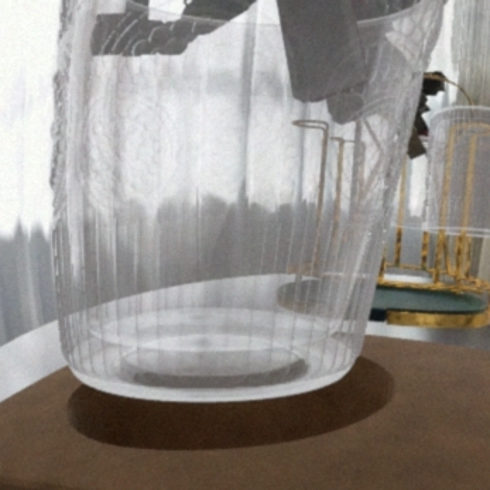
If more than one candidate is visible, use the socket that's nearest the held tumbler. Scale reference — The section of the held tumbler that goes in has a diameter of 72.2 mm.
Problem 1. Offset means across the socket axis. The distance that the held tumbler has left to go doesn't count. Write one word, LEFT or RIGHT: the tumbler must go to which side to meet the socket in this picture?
RIGHT
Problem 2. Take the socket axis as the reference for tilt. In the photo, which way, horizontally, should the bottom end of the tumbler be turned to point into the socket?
Right
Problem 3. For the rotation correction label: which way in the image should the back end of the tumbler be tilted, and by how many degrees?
Left, 5°
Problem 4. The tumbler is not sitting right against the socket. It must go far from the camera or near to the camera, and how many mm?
Near to the camera, by 8.0 mm.
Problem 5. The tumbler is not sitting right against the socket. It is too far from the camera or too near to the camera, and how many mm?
Too far from the camera, by 8.0 mm.
